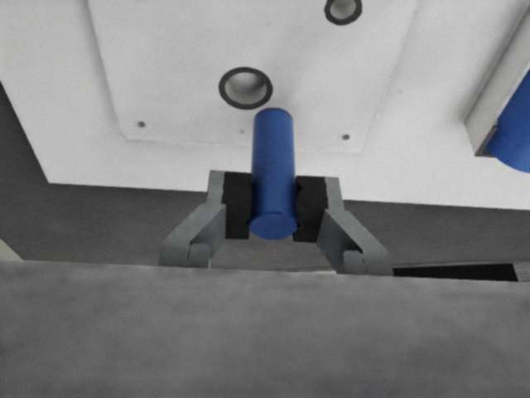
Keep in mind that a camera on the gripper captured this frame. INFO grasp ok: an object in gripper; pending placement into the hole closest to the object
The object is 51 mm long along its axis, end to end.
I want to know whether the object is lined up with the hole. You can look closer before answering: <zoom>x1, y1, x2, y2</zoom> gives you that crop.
<zoom>170, 0, 410, 240</zoom>
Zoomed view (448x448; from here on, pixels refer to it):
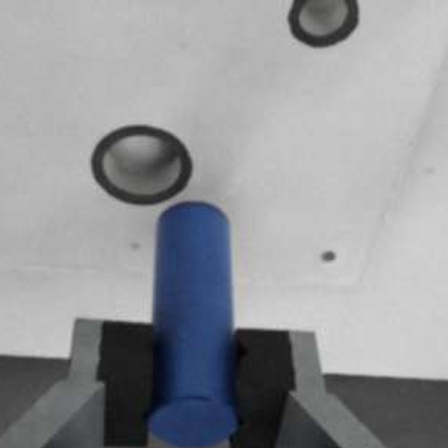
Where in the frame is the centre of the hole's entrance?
[141, 167]
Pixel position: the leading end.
[193, 228]
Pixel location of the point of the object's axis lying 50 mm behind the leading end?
[192, 422]
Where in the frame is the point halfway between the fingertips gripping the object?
[191, 344]
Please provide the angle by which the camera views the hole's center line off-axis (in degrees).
40 deg
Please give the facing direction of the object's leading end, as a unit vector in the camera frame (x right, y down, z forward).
[0.01, -0.79, 0.62]
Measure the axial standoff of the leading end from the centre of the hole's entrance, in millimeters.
12.3 mm
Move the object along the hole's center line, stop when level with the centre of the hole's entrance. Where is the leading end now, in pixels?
[193, 188]
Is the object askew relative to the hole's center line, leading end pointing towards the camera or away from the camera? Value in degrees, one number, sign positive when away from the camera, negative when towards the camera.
+1
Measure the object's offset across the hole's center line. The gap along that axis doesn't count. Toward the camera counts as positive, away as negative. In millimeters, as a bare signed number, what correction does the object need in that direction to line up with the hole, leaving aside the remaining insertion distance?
5.5
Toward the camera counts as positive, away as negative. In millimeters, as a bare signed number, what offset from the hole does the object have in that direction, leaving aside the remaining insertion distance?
-5.5
